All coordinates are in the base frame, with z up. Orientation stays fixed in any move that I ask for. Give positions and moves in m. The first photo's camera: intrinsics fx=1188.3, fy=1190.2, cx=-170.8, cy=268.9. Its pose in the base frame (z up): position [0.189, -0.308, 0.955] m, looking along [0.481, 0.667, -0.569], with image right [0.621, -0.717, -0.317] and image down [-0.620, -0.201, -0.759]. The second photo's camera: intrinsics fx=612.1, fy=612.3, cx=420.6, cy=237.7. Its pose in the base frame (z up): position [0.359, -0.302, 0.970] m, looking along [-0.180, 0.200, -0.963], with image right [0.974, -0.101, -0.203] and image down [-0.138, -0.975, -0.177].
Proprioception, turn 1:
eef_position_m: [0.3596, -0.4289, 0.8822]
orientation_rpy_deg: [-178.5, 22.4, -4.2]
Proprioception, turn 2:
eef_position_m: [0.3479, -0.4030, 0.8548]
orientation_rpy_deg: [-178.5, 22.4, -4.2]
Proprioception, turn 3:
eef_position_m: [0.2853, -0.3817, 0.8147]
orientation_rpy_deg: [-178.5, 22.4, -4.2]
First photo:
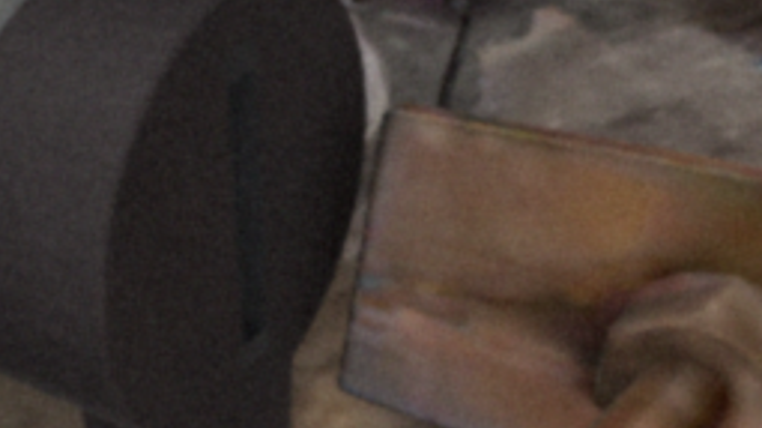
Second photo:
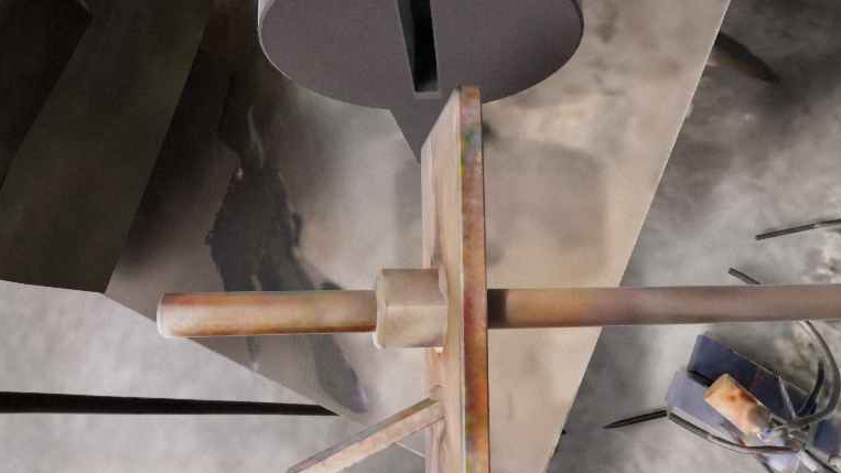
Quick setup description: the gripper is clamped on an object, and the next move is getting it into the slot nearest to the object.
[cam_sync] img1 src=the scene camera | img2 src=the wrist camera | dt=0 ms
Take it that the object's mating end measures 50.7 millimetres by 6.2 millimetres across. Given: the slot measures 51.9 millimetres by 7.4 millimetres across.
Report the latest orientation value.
[-178.5, 22.4, -4.2]

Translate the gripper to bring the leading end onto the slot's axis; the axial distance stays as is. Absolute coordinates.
[0.2801, -0.3812, 0.8216]

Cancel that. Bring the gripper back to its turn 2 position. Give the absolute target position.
[0.3479, -0.4030, 0.8548]
